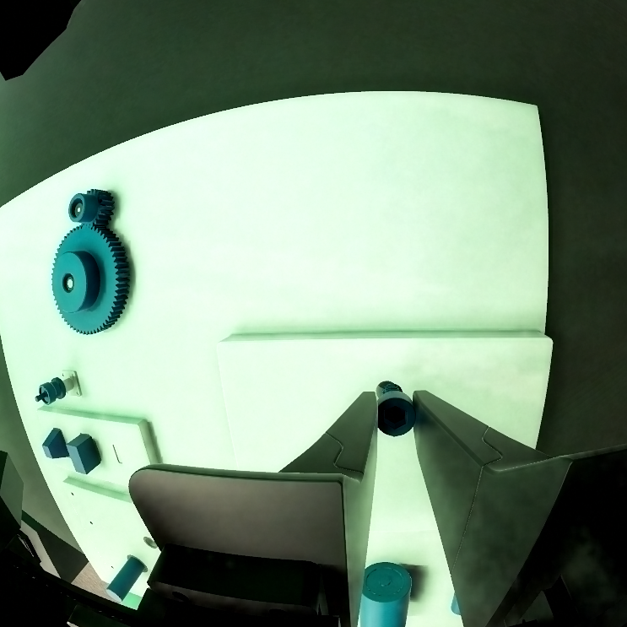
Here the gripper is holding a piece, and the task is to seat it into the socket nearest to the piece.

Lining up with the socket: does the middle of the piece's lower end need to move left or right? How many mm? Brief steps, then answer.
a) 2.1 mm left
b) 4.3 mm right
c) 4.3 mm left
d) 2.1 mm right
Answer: Leading end at (392, 393), socket at (386, 391)
Gap along the axis ≈ 12.2 mm
Pushed straight in, it lands at (390, 382)
Its miss has a component of 4.9 px right
Scale that way ≈ 2.37 px/mm
Offset = 4.9 / 2.37 = 2.1 mm
Answer: a
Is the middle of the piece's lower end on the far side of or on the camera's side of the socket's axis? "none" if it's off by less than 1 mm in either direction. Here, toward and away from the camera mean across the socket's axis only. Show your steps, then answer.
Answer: Leading end at (392, 393), socket at (386, 391)
Gap along the axis ≈ 12.2 mm
Pushed straight in, it lands at (390, 382)
Its miss has a component of 8.2 px towards the camera
Scale that way ≈ 2.21 px/mm
Offset = 8.2 / 2.21 = 3.7 mm
Answer: Camera's side
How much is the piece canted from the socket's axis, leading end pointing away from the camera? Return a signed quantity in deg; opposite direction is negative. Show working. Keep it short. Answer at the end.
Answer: Leading end at (392, 393)
20 mm back along its center line: (393, 410)
If it were straight, that would be at (394, 416)
The difference has a component of 5.9 px towards the camera
At about 2.72 px/mm, that's 5.9 / 2.72 = 2.2 mm
Its rear end leans asin(2.2 / 20) = 6° that way, so its leading end points away from the camera
Answer: 6
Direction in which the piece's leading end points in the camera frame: [0.09, -0.16, 0.98]
